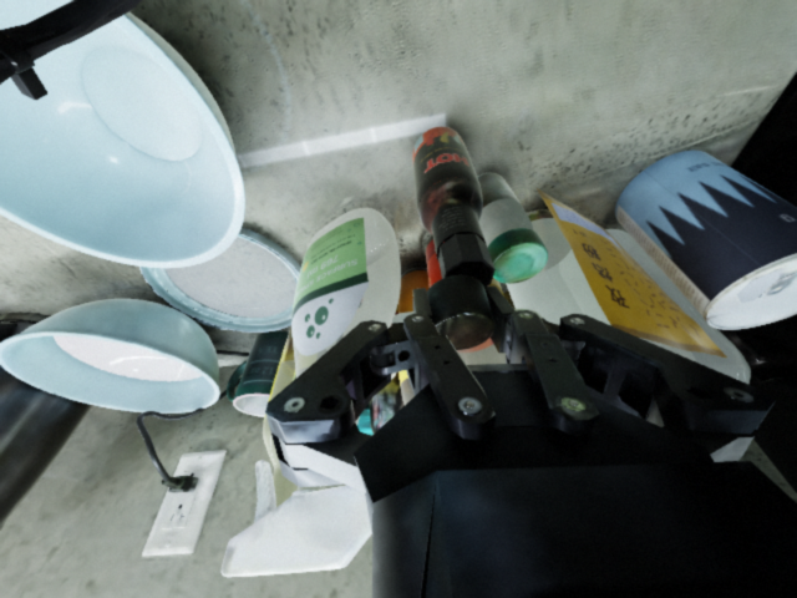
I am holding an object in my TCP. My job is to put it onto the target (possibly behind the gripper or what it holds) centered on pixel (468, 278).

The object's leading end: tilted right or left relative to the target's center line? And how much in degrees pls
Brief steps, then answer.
Leading end at x=454, y=296
20 mm back along its center line: x=460, y=325
If it were straight, that would be at x=460, y=325
The difference has a component of 0.1 px right
At about 1.94 px/mm, that's 0.1 / 1.94 = 0.1 mm
Its tail end leans asin(0.1 / 20) = 0° that way
So: 0°

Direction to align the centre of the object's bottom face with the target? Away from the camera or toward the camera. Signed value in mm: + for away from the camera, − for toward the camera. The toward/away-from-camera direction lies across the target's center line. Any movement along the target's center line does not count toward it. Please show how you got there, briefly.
Leading end at x=454, y=296, target at x=468, y=278
Gap along the axis ≈ 4.5 mm
Pushed straight on, it lands at x=453, y=290
Its miss has a component of 8.7 px away from the camera
Scale that way ≈ 1.18 px/mm
Offset = 8.7 / 1.18 = 7.4 mm
So: -7.4
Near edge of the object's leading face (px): x=448, y=276
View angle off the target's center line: 47°
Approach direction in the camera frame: [-0.04, -0.76, 0.65]
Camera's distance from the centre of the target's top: 16.7 cm
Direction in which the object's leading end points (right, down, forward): [-0.03, -0.75, 0.67]
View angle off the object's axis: 49°
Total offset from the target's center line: 12.5 mm
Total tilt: 1°
